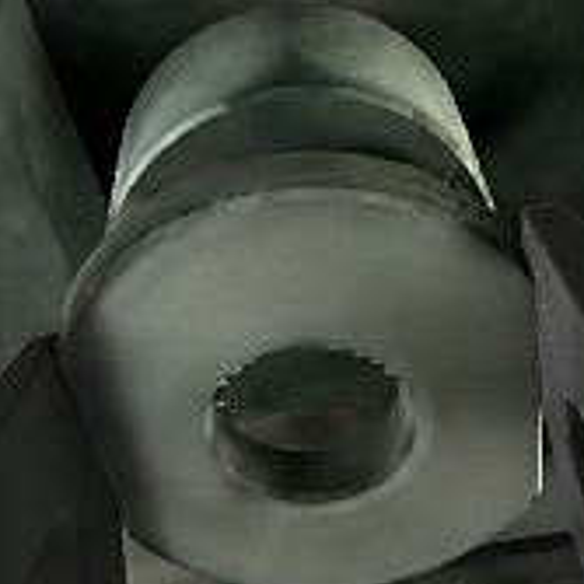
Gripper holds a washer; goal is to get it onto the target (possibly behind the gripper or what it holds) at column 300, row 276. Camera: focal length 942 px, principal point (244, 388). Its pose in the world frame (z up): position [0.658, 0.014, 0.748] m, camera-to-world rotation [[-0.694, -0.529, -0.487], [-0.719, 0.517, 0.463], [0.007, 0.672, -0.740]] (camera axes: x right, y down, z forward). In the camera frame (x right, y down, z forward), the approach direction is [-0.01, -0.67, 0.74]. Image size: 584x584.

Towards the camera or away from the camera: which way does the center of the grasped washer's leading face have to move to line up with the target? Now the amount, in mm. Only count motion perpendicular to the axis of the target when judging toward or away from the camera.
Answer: 2.0 mm towards
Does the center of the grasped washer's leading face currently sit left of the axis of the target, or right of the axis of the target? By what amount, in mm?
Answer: 0.2 mm left
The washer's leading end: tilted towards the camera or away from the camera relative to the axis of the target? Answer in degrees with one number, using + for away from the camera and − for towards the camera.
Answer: 3
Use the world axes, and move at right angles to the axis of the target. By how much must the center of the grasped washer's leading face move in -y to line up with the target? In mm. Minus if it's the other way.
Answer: 1.4
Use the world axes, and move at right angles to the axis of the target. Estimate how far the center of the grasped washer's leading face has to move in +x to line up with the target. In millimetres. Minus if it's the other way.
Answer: 1.4
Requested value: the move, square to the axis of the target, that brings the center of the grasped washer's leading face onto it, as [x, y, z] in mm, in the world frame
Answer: [1.4, -1.4, 0.0]
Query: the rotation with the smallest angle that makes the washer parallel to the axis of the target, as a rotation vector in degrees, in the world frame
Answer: [0, -3, 0]
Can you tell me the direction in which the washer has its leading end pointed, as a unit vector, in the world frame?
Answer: [-0.05, 0.01, -1.00]
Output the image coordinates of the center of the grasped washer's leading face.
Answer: (306, 379)
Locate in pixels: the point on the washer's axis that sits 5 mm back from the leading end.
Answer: (308, 414)
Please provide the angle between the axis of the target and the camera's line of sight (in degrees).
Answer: 36
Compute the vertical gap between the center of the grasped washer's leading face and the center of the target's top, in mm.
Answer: 13.5
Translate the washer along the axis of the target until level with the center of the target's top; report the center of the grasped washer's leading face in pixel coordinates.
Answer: (299, 292)
